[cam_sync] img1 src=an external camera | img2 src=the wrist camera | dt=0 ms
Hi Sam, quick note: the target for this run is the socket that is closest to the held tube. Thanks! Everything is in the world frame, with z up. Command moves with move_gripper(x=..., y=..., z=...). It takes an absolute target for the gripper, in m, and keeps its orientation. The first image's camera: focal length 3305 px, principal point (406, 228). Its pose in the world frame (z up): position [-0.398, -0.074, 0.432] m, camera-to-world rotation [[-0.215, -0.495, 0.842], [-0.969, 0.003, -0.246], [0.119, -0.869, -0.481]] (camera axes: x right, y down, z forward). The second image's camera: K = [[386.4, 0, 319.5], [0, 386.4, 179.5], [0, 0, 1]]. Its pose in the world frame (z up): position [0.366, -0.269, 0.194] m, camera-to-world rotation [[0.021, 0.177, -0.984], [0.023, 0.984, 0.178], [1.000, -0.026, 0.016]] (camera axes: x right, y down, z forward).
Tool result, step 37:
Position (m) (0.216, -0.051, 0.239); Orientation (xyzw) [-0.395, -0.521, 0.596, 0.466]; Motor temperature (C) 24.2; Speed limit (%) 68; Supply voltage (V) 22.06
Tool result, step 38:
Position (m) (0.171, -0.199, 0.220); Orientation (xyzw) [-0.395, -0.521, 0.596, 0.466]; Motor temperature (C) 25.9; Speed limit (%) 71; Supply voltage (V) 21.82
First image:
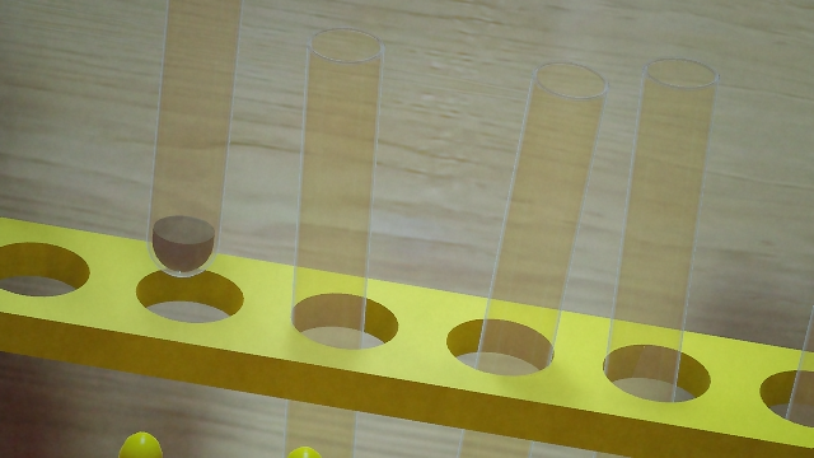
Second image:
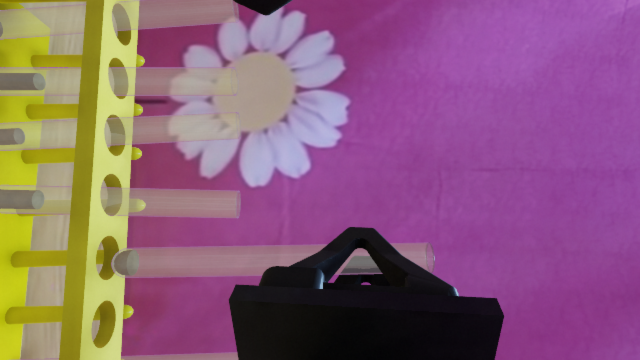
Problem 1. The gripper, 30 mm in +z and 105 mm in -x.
move_gripper(x=0.066, y=-0.199, z=0.250)
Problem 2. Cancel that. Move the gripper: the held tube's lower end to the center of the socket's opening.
move_gripper(x=0.168, y=-0.201, z=0.216)
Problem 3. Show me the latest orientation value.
[-0.395, -0.521, 0.596, 0.466]
